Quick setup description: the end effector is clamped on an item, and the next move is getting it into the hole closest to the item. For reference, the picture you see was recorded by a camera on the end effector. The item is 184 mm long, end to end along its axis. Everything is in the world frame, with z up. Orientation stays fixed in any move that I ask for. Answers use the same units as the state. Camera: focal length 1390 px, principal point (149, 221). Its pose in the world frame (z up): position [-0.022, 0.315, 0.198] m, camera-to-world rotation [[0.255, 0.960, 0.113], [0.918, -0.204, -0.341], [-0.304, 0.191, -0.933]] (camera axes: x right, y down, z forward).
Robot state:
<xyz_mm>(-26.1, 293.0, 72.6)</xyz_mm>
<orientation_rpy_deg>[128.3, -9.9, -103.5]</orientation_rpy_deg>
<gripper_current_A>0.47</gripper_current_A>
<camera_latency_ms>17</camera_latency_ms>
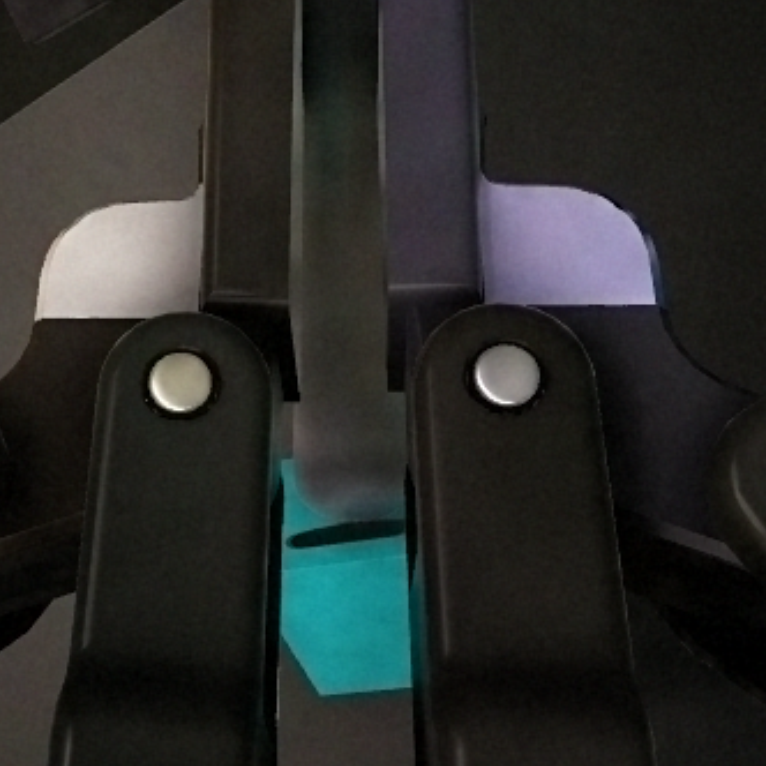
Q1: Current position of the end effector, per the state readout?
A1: (-26.1, 293.0, 72.6)
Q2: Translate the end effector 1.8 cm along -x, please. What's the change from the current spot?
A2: (-18.0, 0.0, 0.0)
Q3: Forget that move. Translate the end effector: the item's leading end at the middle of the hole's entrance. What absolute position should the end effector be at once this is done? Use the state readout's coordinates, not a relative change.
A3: (-23.3, 291.1, 70.9)
